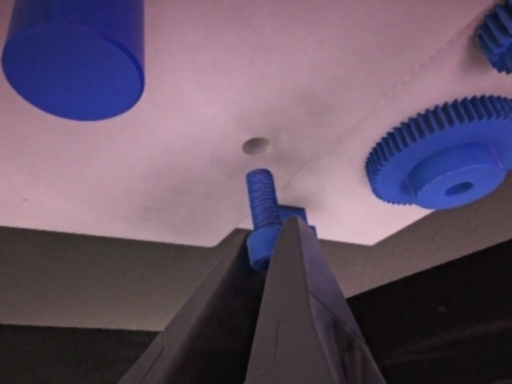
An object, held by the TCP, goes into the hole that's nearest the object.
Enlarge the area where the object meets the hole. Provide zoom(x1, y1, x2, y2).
zoom(160, 110, 320, 270)
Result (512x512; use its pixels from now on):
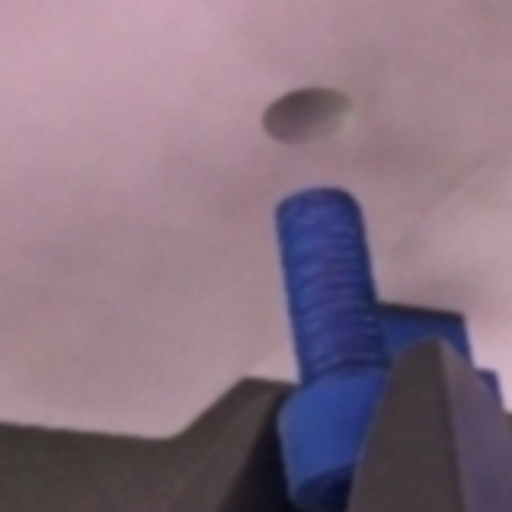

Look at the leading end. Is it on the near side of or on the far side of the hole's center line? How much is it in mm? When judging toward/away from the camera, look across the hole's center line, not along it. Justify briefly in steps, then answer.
Leading end at [317, 210], hole at [309, 118]
Gap along the axis ≈ 9.1 mm
Pushed straight in, it lands at [304, 133]
Its miss has a component of 14.1 px to the far side
Scale that way ≈ 5.94 px/mm
Offset = 14.1 / 5.94 = 2.4 mm
=> Far side, 2.4 mm

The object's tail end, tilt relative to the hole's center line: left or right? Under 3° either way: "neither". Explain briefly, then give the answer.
Leading end at [317, 210]
20 mm back along its center line: [351, 400]
If it were straight, that would be at [349, 401]
The difference has a component of 2.2 px right
At about 11.39 px/mm, that's 2.2 / 11.39 = 0.2 mm
Its tail end leans asin(0.2 / 20) = 1° that way, so its leading end points left
=> neither

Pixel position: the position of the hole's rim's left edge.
[263, 126]

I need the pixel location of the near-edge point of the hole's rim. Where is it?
[305, 90]

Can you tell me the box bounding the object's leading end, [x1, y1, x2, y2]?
[274, 186, 360, 234]

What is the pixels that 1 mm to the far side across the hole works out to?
6.0

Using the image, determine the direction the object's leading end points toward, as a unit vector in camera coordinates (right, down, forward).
[-0.15, -0.85, 0.50]

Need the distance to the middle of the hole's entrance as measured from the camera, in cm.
13.1 cm
